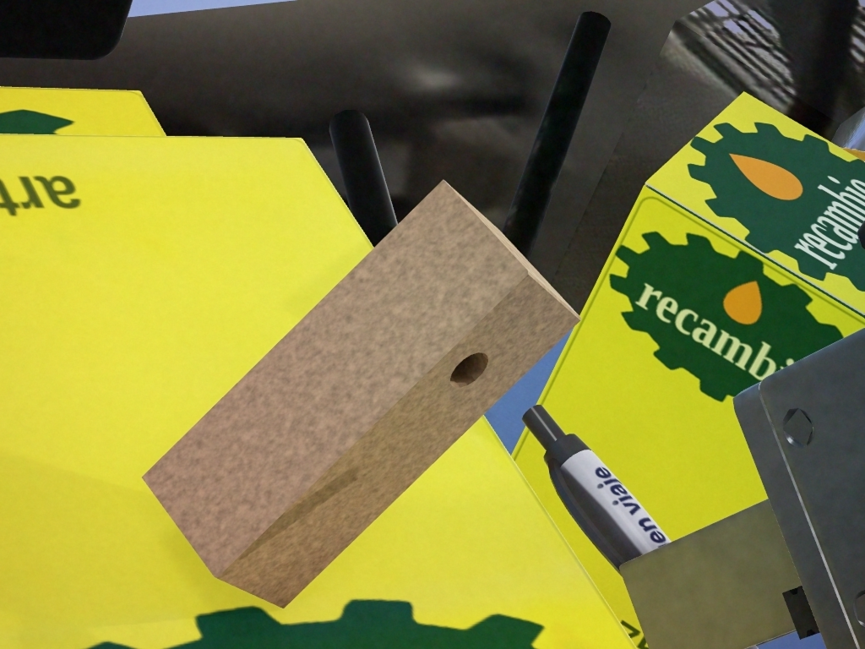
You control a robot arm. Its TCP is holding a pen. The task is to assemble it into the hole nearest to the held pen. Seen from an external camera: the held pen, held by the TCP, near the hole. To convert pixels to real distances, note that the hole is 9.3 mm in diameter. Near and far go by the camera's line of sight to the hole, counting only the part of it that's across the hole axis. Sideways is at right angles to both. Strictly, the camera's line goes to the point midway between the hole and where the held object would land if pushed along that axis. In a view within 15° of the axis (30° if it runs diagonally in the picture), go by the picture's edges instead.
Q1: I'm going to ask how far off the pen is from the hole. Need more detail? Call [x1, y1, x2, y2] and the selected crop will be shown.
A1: [390, 250, 660, 520]
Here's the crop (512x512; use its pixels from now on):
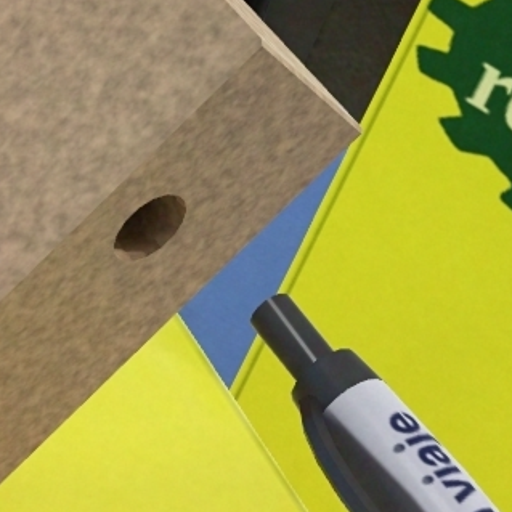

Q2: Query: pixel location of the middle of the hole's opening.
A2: (150, 228)

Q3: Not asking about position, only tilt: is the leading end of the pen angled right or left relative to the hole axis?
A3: Right

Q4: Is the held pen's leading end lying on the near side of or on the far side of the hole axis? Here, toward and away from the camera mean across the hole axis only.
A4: Far side

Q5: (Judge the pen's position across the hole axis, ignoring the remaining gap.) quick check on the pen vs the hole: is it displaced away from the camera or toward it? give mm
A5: away from the camera, 9 mm

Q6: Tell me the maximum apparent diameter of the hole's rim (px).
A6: 87

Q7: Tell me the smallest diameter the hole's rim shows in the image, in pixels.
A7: 44

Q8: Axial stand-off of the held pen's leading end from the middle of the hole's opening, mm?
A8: 12 mm

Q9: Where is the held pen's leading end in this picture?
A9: (269, 310)

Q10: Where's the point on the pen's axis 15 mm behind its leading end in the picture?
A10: (350, 409)

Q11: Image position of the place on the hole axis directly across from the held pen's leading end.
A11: (215, 302)

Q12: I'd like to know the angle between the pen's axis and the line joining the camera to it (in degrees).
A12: 64

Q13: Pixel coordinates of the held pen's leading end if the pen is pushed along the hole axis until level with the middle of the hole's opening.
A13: (205, 237)

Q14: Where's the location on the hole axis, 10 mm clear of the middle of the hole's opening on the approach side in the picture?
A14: (203, 289)

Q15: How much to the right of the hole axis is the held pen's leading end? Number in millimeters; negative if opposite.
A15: +4

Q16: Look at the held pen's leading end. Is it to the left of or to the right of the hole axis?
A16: Right

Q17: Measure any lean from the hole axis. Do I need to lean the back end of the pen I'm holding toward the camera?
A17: Yes.

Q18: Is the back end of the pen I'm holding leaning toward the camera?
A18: No.

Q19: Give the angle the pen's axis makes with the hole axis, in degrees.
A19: 3
